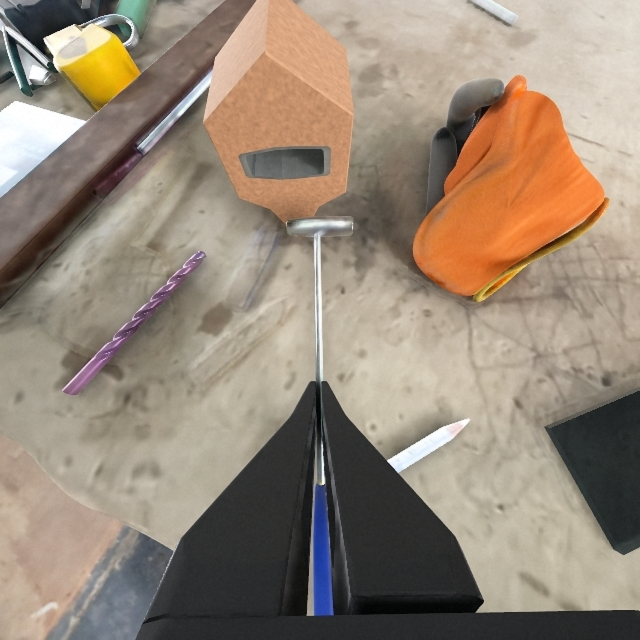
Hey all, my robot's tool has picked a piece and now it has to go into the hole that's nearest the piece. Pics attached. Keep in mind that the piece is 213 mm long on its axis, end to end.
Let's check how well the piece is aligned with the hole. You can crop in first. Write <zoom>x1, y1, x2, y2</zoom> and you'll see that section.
<zoom>160, 120, 470, 430</zoom>
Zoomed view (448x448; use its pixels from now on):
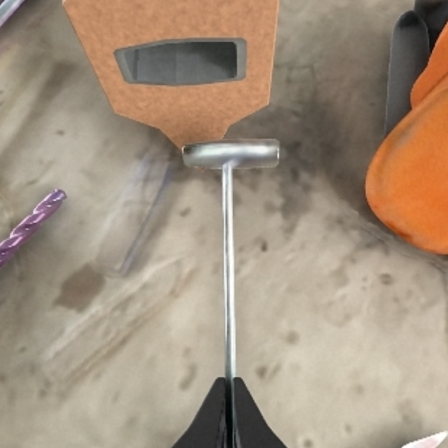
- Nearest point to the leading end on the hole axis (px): x=181, y=113
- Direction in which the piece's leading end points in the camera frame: [-0.02, -0.99, 0.14]
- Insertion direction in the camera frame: [-0.03, -0.96, 0.28]
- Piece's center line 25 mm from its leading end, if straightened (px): x=233, y=194

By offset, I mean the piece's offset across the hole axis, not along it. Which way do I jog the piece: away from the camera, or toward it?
toward

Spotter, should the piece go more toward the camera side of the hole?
Yes
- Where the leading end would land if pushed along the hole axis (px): x=228, y=95

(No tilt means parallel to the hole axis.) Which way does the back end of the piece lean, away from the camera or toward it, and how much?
Away from the camera, 9 degrees.

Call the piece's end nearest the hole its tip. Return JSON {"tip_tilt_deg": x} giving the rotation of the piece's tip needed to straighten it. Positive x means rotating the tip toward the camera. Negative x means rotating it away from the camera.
{"tip_tilt_deg": -9}
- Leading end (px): x=230, y=141
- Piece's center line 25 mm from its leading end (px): x=232, y=199
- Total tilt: 9 degrees
